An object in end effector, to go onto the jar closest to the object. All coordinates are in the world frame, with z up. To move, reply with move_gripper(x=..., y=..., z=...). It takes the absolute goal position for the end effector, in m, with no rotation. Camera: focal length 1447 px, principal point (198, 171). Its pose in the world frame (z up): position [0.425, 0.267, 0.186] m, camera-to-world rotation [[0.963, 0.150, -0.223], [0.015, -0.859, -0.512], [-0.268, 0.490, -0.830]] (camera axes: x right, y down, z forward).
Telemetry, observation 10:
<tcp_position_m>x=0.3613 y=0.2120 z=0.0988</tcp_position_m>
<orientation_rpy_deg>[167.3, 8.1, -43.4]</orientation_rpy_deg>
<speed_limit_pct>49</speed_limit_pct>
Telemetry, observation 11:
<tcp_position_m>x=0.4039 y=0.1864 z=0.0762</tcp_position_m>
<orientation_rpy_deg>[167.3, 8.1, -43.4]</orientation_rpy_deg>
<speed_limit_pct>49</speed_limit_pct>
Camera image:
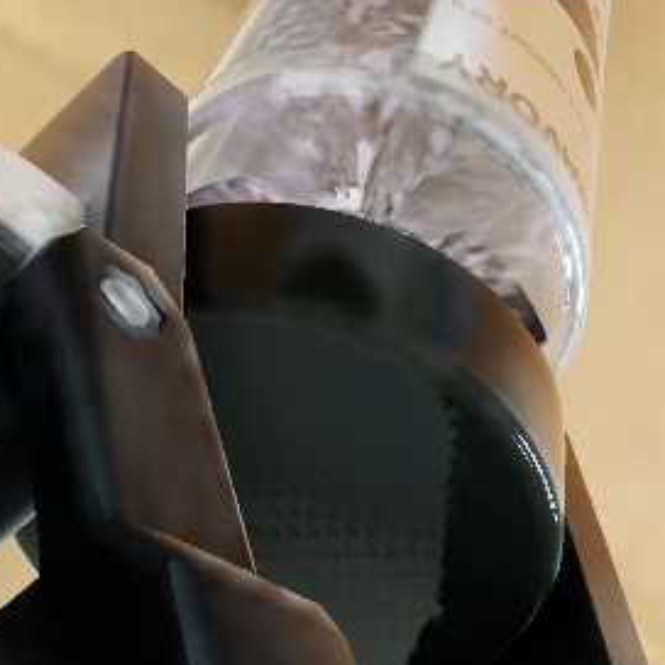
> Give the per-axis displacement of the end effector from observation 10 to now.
x=0.0426 y=-0.0256 z=-0.0226

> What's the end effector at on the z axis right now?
0.0762

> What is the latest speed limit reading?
49%

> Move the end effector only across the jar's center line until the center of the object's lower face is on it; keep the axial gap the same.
move_gripper(x=0.4053, y=0.1883, z=0.0762)
